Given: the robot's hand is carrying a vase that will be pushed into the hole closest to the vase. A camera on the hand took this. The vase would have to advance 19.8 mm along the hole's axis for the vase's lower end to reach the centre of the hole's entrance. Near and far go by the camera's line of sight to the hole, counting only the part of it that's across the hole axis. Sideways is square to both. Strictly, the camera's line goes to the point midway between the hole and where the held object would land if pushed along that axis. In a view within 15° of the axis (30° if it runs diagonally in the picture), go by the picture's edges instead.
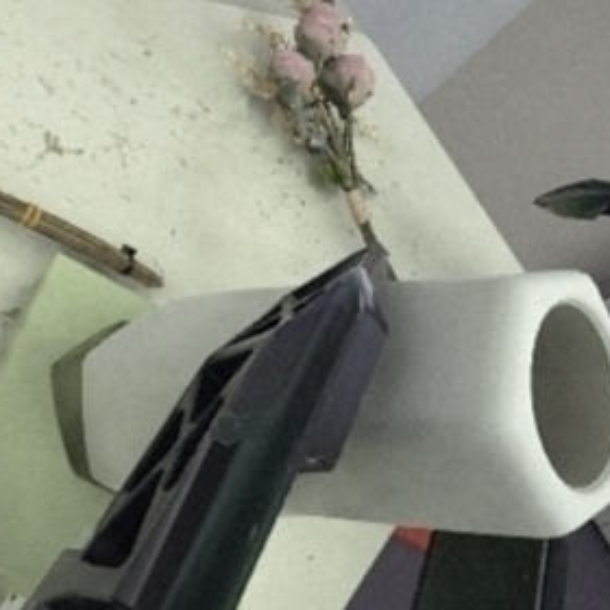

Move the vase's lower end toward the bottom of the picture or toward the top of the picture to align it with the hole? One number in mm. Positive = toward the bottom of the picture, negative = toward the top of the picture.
-6.0
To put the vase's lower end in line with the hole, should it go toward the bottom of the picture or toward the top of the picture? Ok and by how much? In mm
Up, 6.0 mm
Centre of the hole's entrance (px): (147,409)
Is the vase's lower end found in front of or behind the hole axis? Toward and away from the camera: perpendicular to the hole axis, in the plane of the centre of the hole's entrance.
In front
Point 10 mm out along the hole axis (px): (161,399)
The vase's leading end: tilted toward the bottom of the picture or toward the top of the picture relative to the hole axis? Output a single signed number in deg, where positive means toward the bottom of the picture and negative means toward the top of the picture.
-14
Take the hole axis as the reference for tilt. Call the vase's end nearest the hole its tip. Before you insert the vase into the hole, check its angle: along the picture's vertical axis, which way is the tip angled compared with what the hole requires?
Up
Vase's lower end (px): (180,405)
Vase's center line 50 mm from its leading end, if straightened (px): (268,343)
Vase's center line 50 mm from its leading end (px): (260,403)
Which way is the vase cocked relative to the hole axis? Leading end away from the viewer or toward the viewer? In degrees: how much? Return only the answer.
Away, 17°
